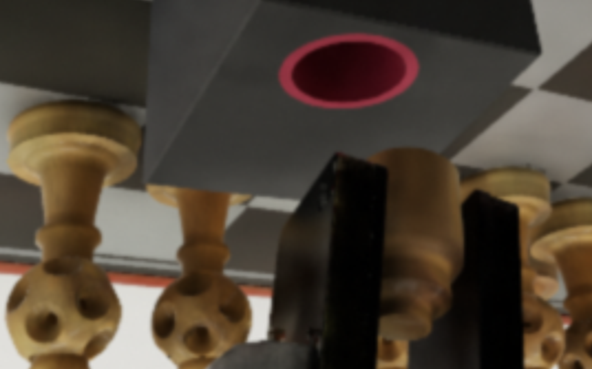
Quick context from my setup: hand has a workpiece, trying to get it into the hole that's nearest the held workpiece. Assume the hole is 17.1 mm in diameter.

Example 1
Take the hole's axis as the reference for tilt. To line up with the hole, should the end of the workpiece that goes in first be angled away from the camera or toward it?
toward
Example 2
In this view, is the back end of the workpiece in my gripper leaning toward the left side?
Yes
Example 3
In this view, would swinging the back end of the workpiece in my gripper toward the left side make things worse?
Yes
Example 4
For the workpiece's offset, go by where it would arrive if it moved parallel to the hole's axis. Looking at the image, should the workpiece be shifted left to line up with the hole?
Yes
